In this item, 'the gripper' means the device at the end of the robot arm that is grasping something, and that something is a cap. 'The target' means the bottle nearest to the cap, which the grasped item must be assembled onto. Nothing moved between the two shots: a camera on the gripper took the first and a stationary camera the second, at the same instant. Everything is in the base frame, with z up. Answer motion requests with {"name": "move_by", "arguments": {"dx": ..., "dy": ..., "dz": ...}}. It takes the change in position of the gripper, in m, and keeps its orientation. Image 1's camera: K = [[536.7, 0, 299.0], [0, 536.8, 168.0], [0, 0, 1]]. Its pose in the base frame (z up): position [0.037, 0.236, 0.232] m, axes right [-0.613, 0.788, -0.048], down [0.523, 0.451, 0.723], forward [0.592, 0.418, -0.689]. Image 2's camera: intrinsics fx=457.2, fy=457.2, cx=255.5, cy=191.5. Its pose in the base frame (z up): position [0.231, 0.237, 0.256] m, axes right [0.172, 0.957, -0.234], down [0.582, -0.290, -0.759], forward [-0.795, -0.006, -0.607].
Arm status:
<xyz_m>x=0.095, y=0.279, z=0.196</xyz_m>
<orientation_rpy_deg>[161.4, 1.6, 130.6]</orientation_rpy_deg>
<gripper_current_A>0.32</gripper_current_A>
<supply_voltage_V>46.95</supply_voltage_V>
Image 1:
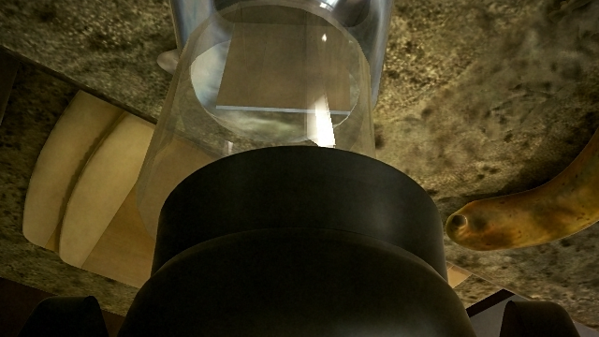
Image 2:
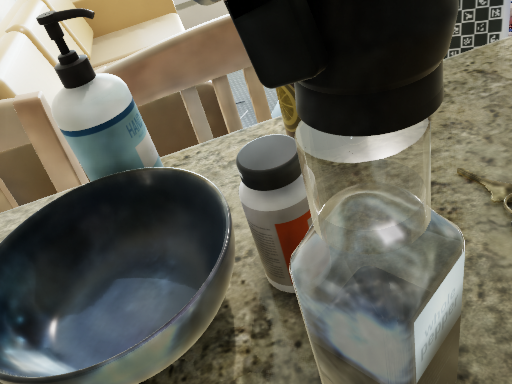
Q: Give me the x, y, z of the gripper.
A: x=0.095, y=0.279, z=0.196
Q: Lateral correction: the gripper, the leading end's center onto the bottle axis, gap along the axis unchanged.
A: {"name": "move_by", "arguments": {"dx": 0.006, "dy": -0.005, "dz": 0.000}}
